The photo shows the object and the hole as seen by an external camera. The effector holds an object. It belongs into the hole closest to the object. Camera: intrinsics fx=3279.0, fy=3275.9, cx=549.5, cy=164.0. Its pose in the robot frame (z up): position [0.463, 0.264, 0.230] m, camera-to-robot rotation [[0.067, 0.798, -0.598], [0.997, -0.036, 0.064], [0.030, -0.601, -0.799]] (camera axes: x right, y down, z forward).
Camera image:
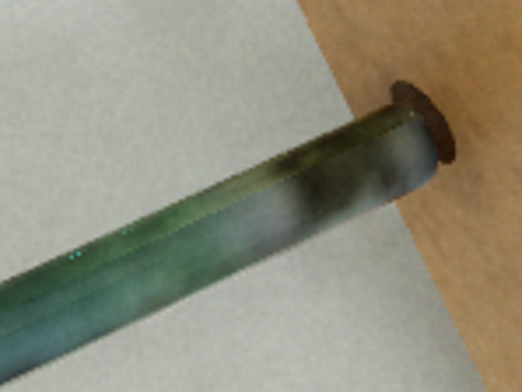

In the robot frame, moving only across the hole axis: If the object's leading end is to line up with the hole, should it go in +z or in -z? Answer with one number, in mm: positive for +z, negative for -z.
1.9
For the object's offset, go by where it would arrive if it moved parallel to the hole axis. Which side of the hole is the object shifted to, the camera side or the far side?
The far side, 1.6 mm.
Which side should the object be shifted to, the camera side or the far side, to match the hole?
The camera side, 1.6 mm.
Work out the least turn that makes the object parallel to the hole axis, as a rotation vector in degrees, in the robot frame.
[9, 7, 4]
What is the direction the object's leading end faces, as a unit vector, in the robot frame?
[-0.57, 0.80, -0.19]
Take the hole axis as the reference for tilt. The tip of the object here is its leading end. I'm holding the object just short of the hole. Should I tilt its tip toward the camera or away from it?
Toward the camera.
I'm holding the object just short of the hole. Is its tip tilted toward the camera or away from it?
Away from the camera.
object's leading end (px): (418, 139)
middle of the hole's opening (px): (423, 122)
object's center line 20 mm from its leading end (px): (247, 219)
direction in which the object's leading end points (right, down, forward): [0.75, -0.37, 0.55]
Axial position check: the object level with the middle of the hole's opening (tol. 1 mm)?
yes
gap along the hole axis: 0.8 mm
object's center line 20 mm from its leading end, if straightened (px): (255, 256)
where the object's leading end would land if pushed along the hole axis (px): (424, 135)
